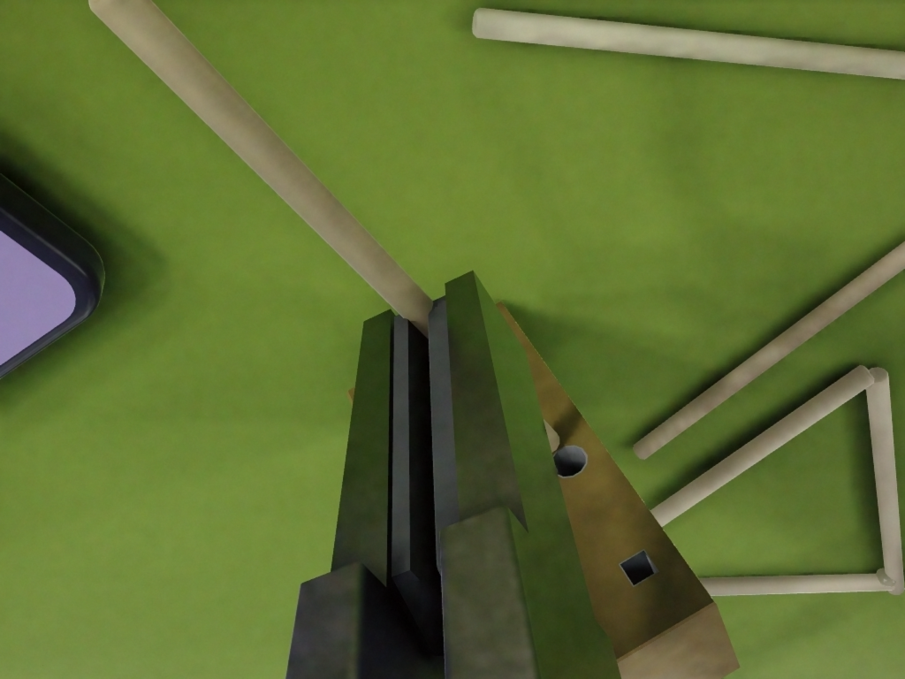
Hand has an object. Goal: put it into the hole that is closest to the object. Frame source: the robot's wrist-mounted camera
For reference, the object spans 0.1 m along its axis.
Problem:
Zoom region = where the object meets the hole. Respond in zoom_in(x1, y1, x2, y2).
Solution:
zoom_in(480, 380, 600, 500)
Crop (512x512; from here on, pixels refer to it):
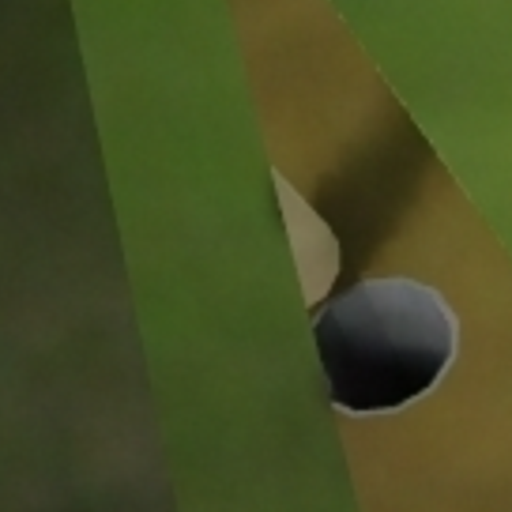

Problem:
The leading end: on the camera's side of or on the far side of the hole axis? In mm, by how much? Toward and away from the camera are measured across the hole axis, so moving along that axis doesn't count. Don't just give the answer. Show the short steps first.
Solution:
Leading end at (294, 269), hole at (378, 345)
Gap along the axis ≈ 0.7 mm
Pushed straight in, it lands at (299, 279)
Its miss has a component of 94.7 px away from the camera
Scale that way ≈ 21.05 px/mm
Offset = 94.7 / 21.05 = 4.5 mm
=> far side, 4.5 mm

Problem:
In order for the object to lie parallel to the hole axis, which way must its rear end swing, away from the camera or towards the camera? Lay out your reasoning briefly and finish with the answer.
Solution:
Leading end at (294, 269)
10 mm back along its center line: (193, 166)
If it were straight, that would be at (215, 116)
The difference has a component of 31.1 px towards the camera
At about 20.86 px/mm, that's 31.1 / 20.86 = 1.5 mm
Its rear end leans asin(1.5 / 10) = 9° that way, so its leading end points away from the camera
=> away

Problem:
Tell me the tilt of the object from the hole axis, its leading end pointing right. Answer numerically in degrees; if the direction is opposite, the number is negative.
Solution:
+9
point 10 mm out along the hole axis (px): (302, 193)
